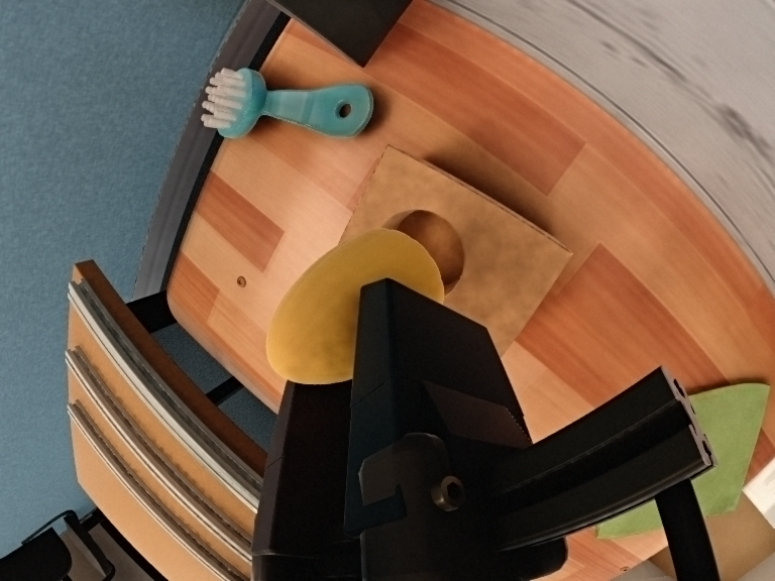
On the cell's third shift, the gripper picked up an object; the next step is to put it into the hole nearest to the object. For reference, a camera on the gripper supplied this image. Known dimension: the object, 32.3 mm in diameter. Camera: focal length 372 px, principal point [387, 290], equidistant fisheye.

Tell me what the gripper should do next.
Swing the object's tail end 10.3° to the right and 6.0° toward the top of the picture, pivoting on its leading end. Shift the object 3.2 mm toward the top of the picture. Then guide it straight in.
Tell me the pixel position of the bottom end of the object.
[387, 287]
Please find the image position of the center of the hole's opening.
[416, 257]
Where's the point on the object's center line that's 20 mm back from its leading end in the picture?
[345, 315]
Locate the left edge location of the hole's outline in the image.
[371, 254]
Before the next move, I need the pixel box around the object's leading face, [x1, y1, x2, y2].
[338, 227, 444, 342]
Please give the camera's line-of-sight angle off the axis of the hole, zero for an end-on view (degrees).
16.4
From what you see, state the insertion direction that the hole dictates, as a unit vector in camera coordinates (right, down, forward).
[0.31, -0.24, 0.92]
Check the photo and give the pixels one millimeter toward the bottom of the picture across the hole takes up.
2.8
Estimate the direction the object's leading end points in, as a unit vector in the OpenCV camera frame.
[0.47, -0.32, 0.82]
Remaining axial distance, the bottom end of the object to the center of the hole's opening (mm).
32.3 mm
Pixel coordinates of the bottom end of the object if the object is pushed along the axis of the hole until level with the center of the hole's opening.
[416, 266]
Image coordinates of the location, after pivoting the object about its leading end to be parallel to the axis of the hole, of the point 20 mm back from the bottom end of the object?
[359, 309]
